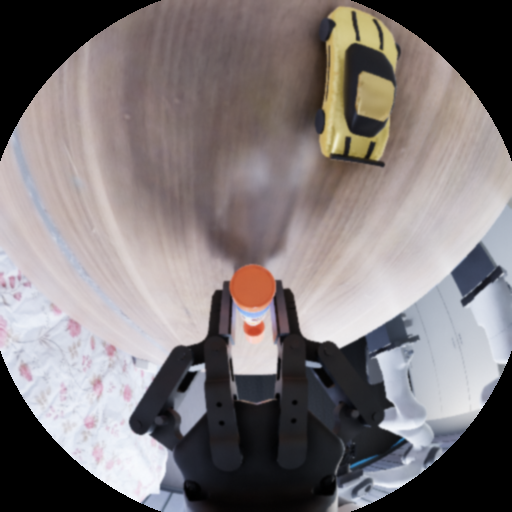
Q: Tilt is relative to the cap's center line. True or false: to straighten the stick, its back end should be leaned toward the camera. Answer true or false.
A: false
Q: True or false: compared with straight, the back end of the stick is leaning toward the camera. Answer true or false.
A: true
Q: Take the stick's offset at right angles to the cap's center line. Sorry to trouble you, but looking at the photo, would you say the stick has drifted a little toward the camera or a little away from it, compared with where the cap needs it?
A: away
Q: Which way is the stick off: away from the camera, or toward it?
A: away
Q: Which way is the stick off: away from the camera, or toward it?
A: away
